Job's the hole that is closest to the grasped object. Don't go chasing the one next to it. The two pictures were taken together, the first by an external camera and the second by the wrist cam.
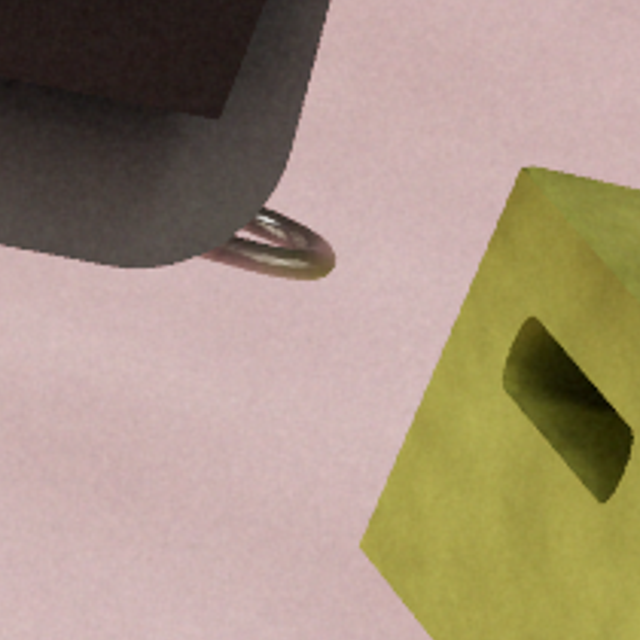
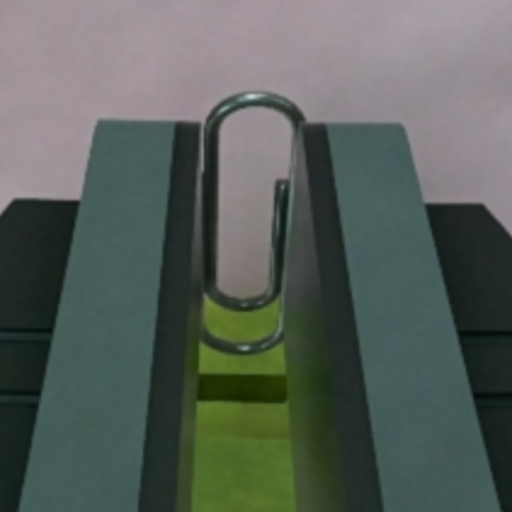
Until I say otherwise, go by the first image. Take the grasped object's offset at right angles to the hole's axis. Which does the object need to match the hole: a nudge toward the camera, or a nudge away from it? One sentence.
It needs a nudge toward the camera.
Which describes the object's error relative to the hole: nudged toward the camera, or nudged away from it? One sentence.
It's nudged away from the camera.
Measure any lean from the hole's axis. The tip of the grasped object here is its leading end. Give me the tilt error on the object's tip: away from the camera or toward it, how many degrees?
Toward the camera, 13°
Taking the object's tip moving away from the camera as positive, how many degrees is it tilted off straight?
-13°
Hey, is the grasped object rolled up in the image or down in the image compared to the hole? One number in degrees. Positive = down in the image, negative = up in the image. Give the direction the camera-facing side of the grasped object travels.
-9
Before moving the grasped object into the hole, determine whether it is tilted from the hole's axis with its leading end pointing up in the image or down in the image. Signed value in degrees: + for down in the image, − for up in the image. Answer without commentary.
3
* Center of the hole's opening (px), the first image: (567, 408)
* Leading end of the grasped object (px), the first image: (333, 258)
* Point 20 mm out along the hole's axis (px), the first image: (54, 299)
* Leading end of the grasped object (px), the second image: (239, 352)
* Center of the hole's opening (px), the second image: (238, 388)
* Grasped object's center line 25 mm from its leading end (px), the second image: (249, 131)
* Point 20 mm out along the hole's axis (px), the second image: (187, 244)
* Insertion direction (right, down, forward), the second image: [0.20, 0.76, 0.62]
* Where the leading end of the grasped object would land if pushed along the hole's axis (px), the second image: (261, 414)
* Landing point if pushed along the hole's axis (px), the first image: (567, 309)
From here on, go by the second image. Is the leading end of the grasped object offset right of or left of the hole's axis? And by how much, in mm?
Right, 1.1 mm
